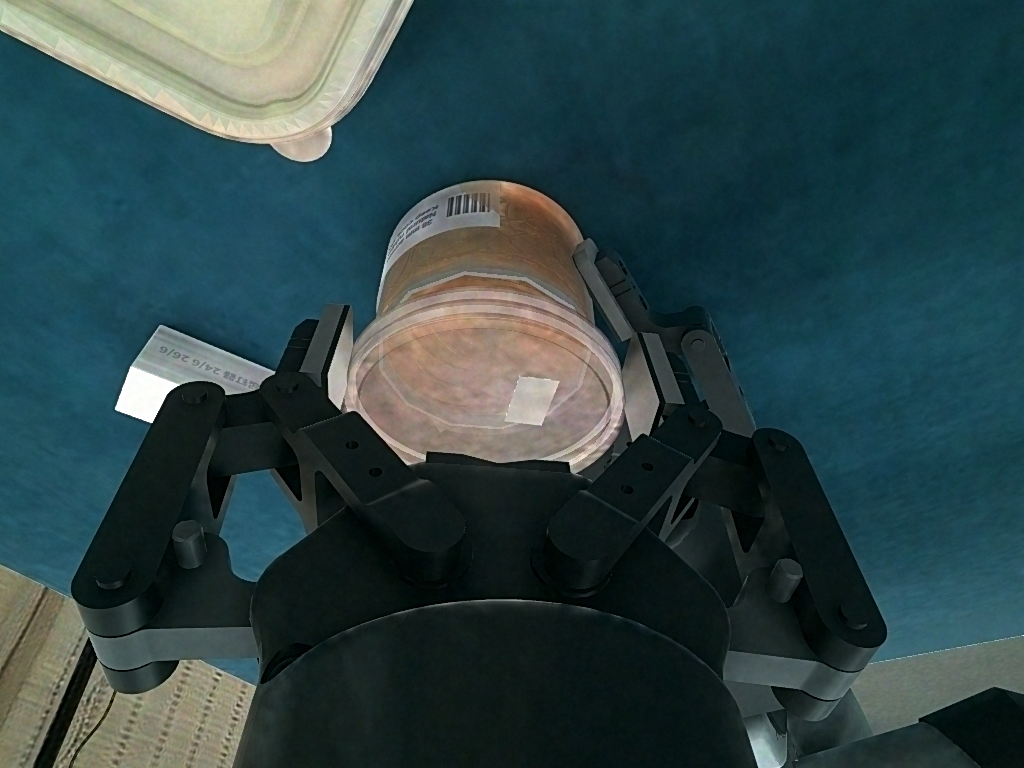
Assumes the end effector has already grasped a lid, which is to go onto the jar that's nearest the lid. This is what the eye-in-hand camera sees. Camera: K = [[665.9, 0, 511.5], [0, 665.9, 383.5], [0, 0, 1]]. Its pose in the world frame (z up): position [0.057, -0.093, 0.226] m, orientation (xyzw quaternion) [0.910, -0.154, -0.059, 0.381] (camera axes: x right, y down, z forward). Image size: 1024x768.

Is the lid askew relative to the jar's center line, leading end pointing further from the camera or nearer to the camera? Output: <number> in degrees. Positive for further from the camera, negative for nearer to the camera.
-3.8
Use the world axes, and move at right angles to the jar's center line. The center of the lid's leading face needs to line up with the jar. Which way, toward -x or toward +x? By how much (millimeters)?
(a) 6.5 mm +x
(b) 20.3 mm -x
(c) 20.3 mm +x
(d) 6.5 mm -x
d
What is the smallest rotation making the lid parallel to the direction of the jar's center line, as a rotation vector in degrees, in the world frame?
[-3, 2, 0]
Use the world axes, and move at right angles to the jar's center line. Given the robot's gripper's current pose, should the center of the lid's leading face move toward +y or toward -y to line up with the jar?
-y
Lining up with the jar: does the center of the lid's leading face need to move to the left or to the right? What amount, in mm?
0.6 mm left
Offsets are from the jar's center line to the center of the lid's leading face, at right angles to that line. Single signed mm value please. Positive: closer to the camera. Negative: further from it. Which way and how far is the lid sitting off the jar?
16.2
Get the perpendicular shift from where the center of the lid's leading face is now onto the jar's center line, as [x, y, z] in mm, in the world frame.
[-6.5, -14.8, 0.0]
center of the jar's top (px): (484, 359)
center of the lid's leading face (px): (485, 390)
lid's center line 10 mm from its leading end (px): (484, 415)
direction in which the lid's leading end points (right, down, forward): [0.00, -0.76, 0.66]
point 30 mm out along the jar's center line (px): (482, 420)
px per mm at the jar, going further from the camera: 2.0
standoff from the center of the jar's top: 31.5 mm
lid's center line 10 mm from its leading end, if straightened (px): (484, 413)
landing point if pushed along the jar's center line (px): (486, 326)
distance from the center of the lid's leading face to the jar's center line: 16.2 mm
